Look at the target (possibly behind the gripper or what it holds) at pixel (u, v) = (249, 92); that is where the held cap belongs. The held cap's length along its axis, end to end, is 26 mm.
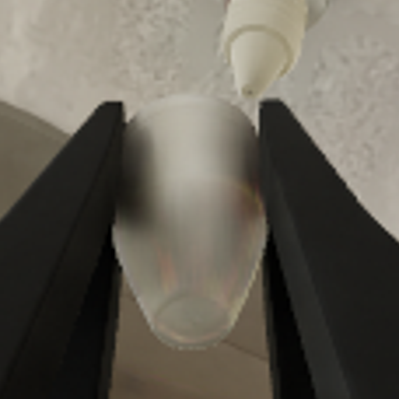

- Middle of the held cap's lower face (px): [188, 148]
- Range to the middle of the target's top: 13.0 cm
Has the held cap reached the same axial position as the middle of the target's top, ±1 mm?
No
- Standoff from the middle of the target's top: 15.7 mm
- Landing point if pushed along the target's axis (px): [214, 75]
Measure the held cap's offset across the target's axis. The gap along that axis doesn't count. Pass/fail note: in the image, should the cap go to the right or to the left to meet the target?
To the right
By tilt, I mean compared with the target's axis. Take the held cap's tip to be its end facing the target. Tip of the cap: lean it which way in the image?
Right
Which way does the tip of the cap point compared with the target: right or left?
Left
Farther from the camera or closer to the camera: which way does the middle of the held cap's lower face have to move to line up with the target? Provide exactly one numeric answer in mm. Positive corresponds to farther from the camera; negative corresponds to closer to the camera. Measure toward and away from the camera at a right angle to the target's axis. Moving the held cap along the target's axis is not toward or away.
0.8
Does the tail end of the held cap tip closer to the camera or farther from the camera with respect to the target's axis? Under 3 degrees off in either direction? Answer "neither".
Closer
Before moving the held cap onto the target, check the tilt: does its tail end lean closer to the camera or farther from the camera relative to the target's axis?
Closer
